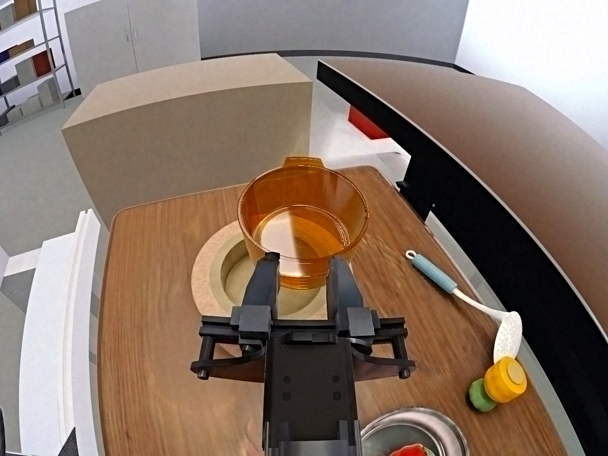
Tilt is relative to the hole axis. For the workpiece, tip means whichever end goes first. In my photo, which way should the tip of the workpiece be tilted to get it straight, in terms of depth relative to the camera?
Toward the camera
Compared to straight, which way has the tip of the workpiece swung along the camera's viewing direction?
Away from the camera
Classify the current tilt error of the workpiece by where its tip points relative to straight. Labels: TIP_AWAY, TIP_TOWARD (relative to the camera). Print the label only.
TIP_AWAY
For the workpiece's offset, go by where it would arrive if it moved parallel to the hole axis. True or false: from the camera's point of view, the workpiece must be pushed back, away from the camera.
False
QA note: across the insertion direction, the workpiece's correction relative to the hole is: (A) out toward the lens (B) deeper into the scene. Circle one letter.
A
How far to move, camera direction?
6.3 mm toward the camera.
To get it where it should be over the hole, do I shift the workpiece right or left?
left
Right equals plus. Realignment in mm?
-22.2 mm
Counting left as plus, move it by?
22.2 mm
